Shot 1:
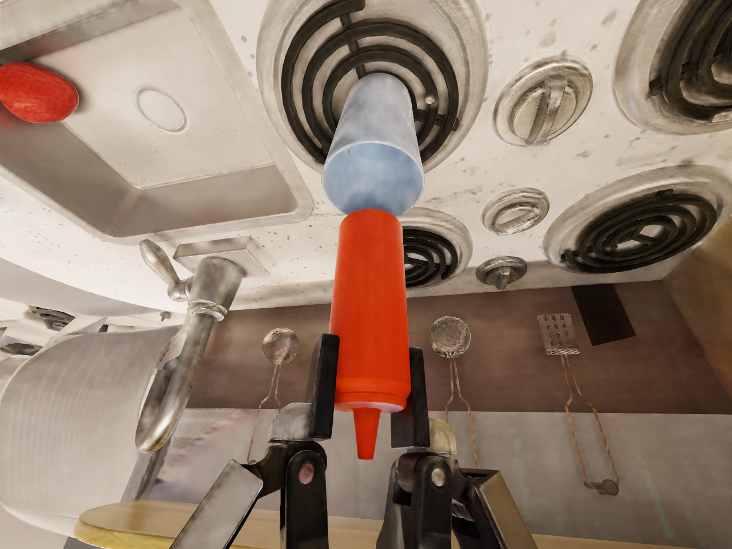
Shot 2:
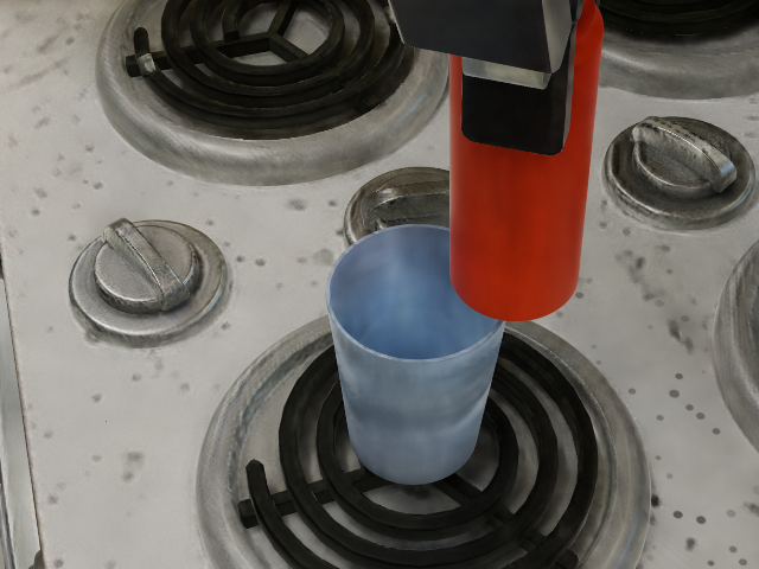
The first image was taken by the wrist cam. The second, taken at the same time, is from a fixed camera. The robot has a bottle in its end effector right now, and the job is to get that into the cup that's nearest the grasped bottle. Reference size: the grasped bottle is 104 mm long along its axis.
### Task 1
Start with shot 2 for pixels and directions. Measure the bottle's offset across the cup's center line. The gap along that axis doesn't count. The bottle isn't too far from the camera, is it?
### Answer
Yes, it is.
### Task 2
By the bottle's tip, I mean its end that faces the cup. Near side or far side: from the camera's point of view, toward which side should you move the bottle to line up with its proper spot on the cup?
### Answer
Near side
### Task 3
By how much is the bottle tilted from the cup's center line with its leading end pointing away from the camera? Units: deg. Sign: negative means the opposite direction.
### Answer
-1
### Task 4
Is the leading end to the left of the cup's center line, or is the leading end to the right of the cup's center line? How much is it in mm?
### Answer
Right, 24.7 mm
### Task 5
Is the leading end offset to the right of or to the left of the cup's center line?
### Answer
Right
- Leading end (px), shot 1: [370, 229]
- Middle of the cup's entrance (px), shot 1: [372, 186]
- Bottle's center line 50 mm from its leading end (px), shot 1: [368, 315]
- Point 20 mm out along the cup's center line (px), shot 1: [370, 218]
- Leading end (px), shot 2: [513, 276]
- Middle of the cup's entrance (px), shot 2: [418, 291]
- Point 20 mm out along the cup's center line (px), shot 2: [417, 238]
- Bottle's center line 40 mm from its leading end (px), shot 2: [519, 162]
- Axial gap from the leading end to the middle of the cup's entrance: 5.0 mm
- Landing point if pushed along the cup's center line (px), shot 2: [513, 289]
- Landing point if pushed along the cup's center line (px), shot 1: [371, 222]
